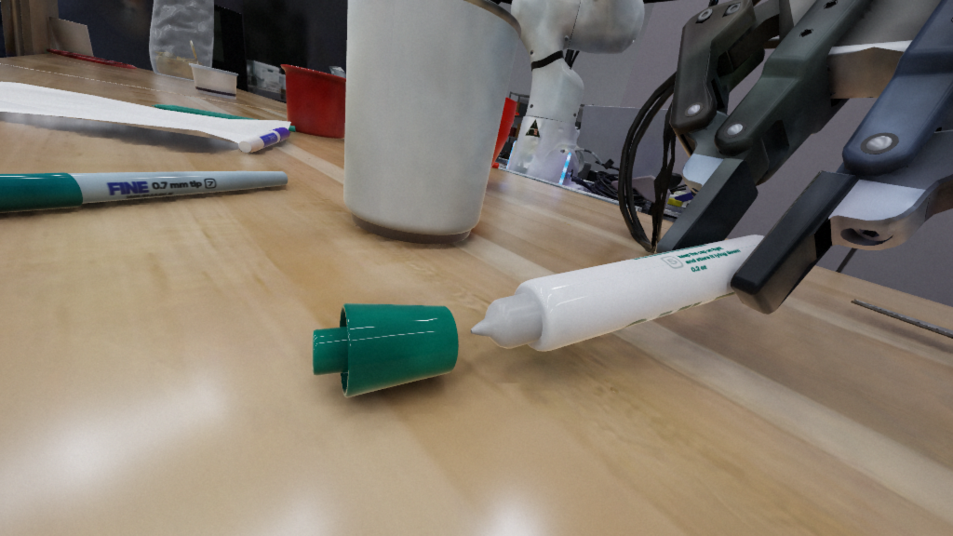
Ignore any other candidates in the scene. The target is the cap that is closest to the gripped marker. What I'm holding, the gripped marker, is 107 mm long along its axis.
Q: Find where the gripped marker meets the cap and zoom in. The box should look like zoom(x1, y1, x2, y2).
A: zoom(400, 200, 660, 460)
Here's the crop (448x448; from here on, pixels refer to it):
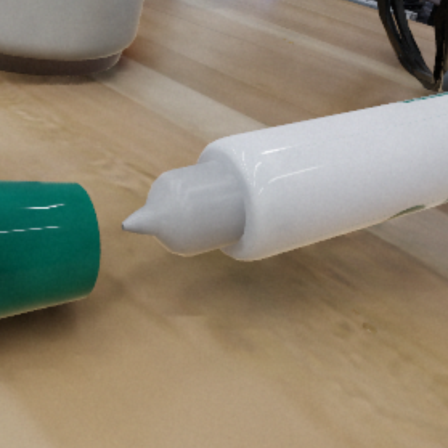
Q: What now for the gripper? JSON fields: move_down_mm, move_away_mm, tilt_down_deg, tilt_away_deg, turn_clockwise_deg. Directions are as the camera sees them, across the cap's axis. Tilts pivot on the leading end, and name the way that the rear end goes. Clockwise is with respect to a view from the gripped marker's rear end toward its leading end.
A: {"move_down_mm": 1.0, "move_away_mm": 4.6, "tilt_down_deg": 8, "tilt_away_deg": 7, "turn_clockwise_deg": 0}
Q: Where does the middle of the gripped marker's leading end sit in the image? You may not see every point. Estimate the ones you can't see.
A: [122, 226]
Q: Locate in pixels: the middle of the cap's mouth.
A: [77, 239]
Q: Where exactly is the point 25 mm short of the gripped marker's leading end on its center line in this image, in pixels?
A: [279, 187]
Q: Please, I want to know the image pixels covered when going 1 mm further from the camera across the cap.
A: 2.8
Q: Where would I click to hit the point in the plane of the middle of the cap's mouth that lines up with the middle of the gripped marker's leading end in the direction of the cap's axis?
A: [90, 230]
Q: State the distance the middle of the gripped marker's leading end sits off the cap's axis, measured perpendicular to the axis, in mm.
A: 4.7
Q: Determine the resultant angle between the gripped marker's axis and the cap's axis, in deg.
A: 10
